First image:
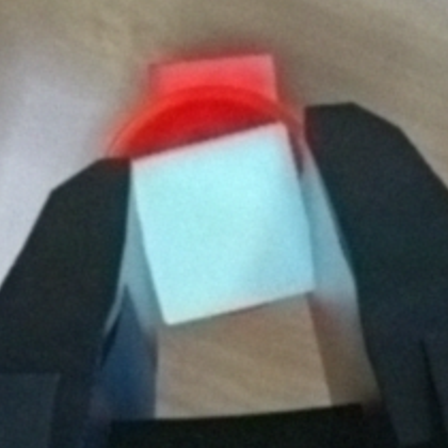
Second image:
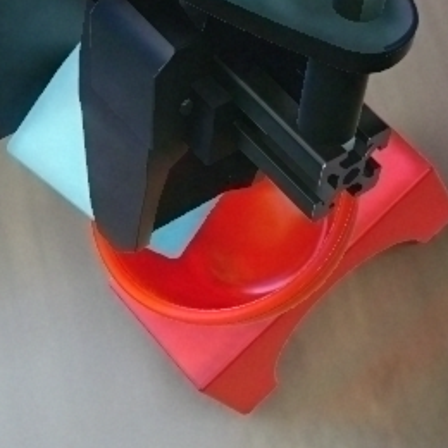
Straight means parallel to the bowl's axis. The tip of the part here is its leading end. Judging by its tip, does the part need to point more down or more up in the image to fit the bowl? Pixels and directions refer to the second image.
down

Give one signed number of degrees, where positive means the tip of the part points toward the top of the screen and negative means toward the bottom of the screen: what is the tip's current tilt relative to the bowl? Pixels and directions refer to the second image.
3.8

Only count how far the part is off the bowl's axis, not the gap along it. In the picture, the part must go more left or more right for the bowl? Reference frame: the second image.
More right

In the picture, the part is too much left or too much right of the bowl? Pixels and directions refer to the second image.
Too much left

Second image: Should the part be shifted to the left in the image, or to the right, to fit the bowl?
It should be shifted to the right.

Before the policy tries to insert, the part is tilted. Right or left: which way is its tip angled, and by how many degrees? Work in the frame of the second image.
Right, 5.4 degrees

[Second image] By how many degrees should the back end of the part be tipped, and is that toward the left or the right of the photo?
5.4°, toward the right.

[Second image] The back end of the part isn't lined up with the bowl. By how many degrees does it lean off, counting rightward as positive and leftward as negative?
-5.4°
